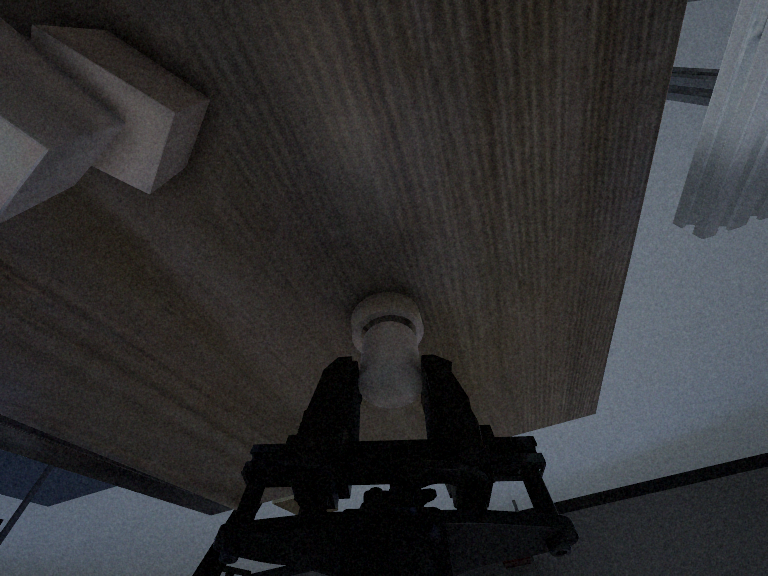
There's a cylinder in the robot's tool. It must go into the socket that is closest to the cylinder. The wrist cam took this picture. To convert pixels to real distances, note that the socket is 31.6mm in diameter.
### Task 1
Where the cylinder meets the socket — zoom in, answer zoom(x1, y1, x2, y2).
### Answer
zoom(320, 250, 480, 410)
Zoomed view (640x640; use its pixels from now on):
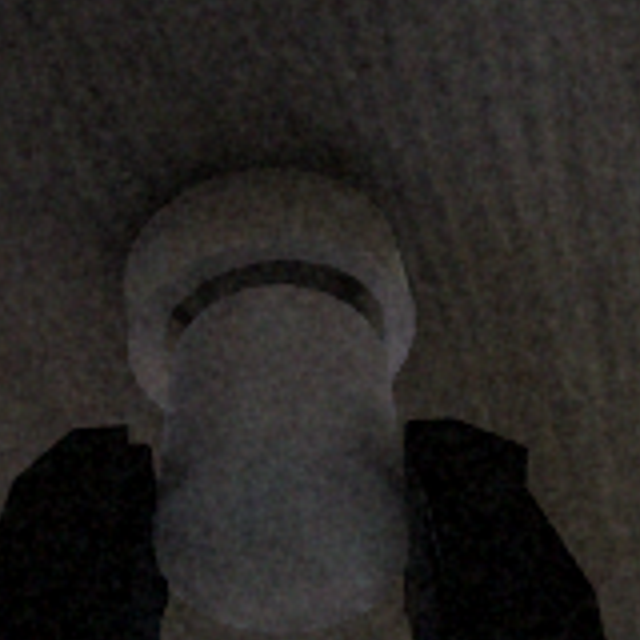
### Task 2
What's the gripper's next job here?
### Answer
Tilt the cylinder's back end 5° right and 13° to the far side, pivoting on its leading end. Move the cylinder 4.6 mm to the far side. Then guide it straight in.
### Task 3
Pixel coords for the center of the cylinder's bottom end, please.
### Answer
[279, 375]
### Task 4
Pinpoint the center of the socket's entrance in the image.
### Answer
[273, 344]
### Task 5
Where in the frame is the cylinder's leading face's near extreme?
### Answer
[266, 284]
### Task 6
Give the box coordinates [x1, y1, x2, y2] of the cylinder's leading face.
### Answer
[170, 283, 388, 460]
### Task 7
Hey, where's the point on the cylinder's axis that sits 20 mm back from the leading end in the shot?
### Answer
[281, 480]
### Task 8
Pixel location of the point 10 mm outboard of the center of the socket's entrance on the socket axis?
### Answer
[283, 400]
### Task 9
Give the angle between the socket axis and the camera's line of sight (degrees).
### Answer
48
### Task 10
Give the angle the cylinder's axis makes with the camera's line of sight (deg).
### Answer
37
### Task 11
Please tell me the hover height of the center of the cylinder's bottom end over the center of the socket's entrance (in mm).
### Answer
9.7
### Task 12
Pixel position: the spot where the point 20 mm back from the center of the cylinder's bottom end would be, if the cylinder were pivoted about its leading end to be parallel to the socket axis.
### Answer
[300, 503]
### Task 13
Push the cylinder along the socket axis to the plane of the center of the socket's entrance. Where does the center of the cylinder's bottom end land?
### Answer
[270, 322]
